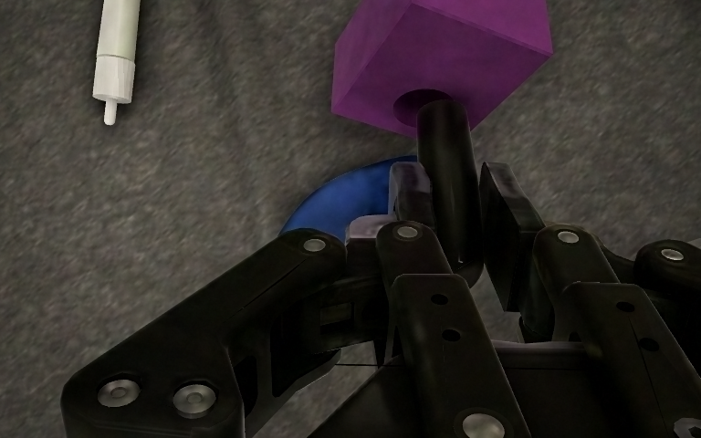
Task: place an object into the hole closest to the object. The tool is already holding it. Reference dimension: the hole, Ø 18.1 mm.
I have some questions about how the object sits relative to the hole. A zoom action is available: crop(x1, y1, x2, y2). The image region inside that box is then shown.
crop(290, 20, 600, 330)
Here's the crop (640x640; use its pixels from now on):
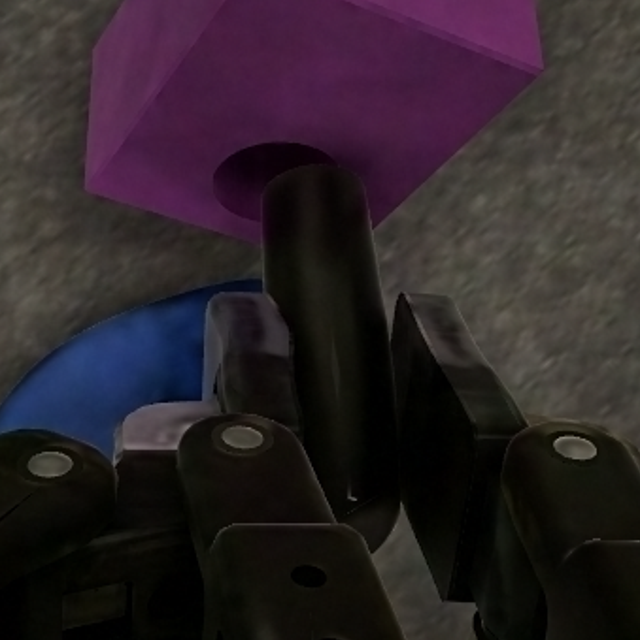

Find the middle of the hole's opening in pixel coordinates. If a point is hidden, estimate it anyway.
[277, 184]

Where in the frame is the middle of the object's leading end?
[312, 194]

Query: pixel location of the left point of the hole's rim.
[212, 187]

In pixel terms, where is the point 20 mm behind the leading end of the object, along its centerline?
[324, 320]

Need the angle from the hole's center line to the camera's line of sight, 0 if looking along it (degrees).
52.2°

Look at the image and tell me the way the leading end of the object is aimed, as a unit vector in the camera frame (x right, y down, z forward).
[-0.02, -0.90, 0.44]

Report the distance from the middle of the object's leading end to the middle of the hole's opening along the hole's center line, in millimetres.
2 mm

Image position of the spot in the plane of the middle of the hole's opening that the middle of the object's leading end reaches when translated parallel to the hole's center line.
[312, 181]

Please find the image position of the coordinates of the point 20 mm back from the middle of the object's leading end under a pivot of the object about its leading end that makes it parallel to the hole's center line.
[316, 317]

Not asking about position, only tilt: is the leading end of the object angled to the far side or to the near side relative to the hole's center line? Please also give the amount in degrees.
Near side, 2.3°

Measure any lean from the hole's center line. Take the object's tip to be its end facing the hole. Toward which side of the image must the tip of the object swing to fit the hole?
Right

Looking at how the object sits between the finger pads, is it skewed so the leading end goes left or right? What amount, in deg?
Left, 1.5°

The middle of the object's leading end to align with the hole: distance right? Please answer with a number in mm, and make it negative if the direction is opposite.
-5
